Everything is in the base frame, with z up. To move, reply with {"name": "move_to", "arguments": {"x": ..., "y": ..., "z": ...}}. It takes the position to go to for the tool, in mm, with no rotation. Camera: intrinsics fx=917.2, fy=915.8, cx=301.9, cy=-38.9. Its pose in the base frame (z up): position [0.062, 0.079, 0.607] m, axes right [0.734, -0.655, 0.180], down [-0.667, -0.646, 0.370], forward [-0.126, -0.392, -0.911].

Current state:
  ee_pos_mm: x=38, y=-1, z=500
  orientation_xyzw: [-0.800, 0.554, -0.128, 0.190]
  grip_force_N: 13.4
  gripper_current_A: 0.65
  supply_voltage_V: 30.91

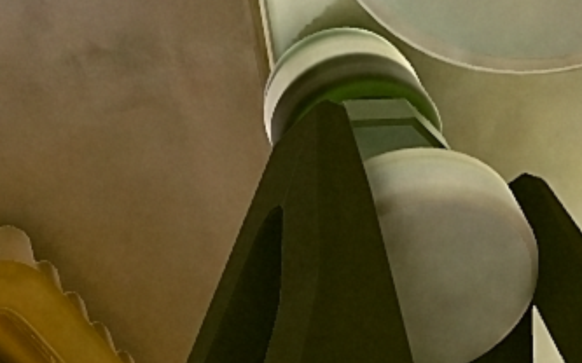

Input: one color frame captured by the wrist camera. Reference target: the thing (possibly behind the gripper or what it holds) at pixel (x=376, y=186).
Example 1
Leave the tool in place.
{"name": "move_to", "arguments": {"x": 38, "y": -1, "z": 500}}
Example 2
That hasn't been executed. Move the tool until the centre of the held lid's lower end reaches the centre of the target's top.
{"name": "move_to", "arguments": {"x": 35, "y": -8, "z": 477}}
